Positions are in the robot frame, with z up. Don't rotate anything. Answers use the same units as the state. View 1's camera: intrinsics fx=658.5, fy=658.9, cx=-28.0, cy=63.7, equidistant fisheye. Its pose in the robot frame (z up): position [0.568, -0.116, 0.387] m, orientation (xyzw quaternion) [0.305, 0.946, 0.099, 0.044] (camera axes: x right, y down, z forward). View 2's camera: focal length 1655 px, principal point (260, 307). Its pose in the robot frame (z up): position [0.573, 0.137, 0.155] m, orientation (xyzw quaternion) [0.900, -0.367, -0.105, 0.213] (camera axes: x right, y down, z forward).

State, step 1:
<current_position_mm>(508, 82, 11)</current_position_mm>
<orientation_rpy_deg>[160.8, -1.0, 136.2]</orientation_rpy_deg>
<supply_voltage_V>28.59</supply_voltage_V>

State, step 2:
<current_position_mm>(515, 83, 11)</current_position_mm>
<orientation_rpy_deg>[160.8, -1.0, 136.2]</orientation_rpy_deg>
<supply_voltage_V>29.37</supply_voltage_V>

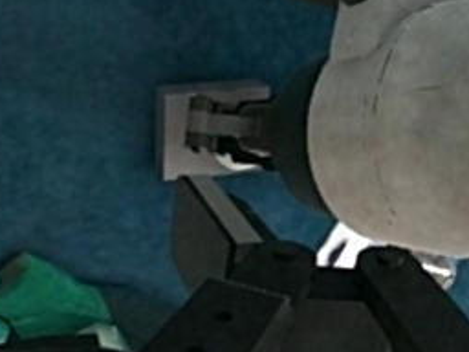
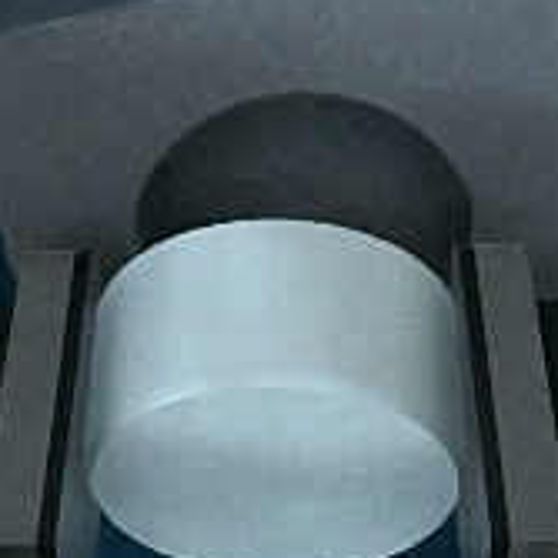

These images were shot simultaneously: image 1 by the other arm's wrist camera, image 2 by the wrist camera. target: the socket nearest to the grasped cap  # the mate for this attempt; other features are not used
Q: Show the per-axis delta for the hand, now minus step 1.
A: (7, 1, 0)
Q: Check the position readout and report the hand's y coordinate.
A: 83
